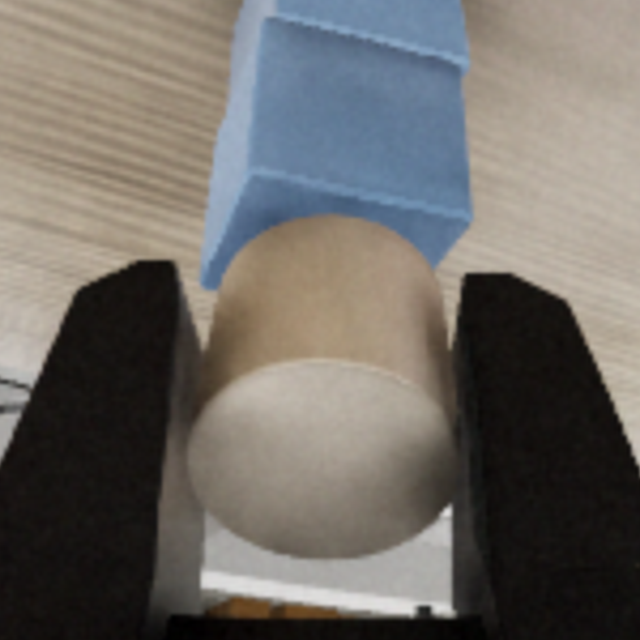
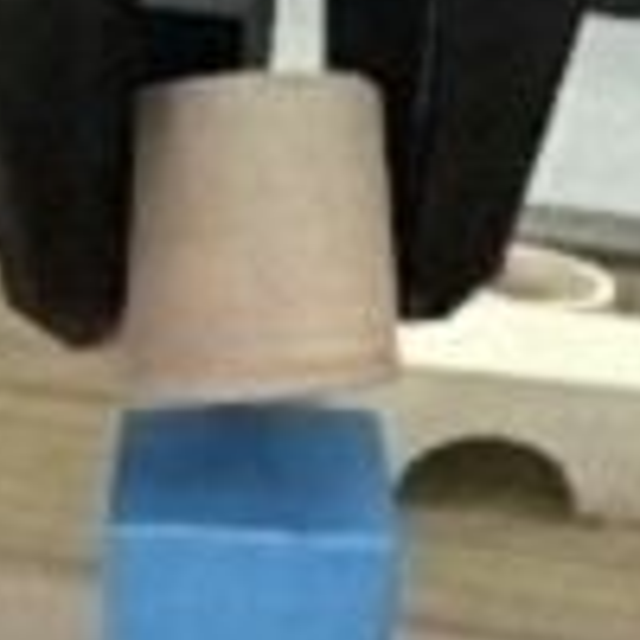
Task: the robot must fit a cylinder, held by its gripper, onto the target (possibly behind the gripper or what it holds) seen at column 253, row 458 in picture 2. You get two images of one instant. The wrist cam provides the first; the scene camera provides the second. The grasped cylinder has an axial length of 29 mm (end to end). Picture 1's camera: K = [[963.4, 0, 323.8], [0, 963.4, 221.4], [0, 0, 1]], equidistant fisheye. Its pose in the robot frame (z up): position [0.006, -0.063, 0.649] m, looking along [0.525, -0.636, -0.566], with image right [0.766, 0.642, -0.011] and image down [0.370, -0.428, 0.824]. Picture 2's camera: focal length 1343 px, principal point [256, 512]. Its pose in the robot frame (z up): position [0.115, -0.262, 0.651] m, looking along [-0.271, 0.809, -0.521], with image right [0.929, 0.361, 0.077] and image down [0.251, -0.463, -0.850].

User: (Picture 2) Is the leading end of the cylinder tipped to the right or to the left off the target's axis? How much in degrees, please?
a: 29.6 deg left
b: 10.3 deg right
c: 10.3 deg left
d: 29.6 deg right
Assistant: b

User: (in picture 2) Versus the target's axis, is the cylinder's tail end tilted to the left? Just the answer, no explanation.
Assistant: yes

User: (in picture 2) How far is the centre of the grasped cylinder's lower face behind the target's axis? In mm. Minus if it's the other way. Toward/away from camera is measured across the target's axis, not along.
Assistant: 0.0

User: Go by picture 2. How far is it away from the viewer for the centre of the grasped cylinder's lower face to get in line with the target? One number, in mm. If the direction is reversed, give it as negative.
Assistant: 0.0

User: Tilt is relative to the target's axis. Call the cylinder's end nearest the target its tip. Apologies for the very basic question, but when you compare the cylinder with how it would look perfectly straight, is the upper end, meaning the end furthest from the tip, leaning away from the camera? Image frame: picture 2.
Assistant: Yes

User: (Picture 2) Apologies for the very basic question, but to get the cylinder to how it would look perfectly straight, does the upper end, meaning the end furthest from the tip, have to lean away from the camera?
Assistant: No
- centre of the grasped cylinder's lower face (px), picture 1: [330, 311]
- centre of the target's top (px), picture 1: [328, 260]
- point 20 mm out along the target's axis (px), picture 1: [327, 401]
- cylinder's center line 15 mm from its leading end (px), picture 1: [327, 385]
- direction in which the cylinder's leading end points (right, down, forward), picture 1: [0.03, -0.49, 0.87]
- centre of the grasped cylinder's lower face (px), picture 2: [262, 394]
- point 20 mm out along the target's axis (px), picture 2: [269, 281]
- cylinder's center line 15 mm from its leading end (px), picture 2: [248, 247]
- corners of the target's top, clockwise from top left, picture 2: [124, 389], [381, 406], [405, 541], [100, 521]
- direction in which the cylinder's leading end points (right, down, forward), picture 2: [0.09, 0.99, 0.12]
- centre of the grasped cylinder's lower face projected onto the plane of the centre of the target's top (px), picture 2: [256, 458]
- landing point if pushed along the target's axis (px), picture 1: [330, 261]
